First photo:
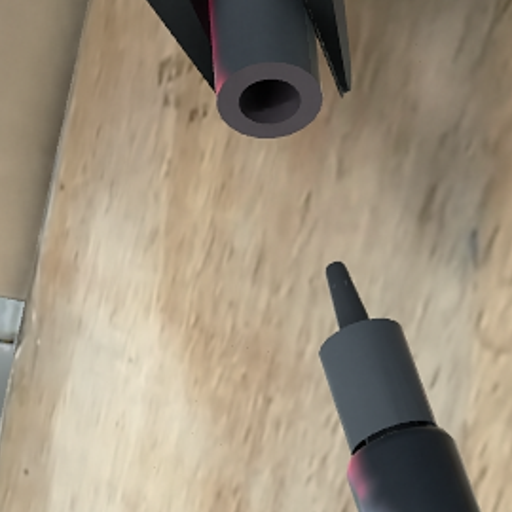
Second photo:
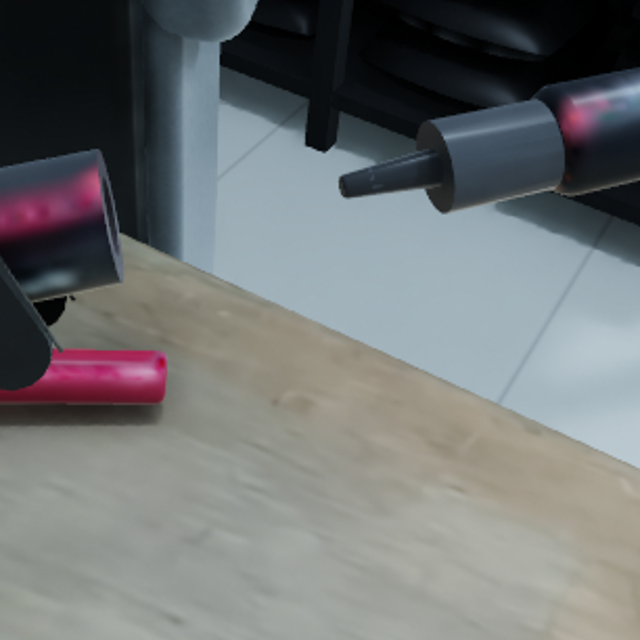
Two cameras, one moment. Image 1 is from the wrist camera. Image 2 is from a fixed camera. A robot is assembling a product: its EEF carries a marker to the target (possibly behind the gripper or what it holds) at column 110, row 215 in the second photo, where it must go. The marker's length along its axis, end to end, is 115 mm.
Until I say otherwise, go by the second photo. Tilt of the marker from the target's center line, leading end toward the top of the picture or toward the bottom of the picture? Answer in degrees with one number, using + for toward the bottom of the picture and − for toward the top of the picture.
1

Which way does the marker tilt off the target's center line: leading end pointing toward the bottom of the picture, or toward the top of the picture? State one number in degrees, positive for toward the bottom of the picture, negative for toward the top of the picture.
1

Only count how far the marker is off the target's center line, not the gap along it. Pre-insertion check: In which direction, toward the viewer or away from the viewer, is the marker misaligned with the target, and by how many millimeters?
Away from the viewer, 6.6 mm

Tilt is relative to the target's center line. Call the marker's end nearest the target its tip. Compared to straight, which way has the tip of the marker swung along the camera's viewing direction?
Toward the camera

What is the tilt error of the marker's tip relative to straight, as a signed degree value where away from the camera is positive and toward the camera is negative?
-11°

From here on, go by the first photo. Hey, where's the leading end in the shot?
(334, 266)

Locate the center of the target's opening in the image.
(269, 102)

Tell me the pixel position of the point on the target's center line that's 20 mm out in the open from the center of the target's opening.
(281, 221)

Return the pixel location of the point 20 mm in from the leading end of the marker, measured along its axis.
(377, 392)

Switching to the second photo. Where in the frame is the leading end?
(341, 187)

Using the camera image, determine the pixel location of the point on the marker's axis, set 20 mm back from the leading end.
(490, 155)

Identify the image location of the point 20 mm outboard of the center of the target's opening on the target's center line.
(285, 181)

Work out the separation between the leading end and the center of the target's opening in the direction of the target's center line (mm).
26.8

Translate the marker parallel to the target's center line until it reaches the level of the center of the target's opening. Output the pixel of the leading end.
(118, 232)

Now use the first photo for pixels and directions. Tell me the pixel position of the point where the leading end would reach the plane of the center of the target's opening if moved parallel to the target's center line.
(316, 105)
